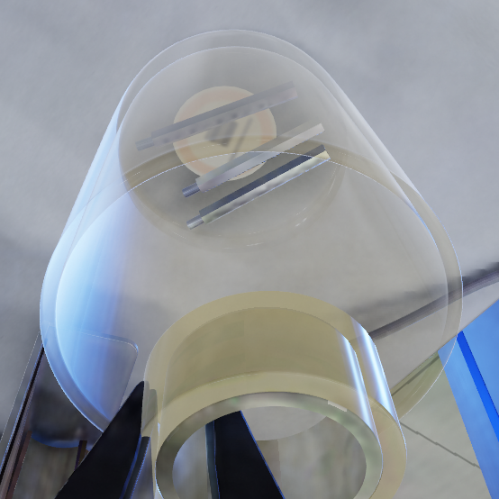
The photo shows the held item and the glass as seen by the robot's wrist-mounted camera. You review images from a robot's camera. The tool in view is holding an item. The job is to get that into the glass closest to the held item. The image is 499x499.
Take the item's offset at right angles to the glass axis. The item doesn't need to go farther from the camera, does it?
No, it doesn't.
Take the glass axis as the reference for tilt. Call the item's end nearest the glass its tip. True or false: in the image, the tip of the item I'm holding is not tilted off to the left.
True
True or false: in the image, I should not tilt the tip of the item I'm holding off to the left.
False
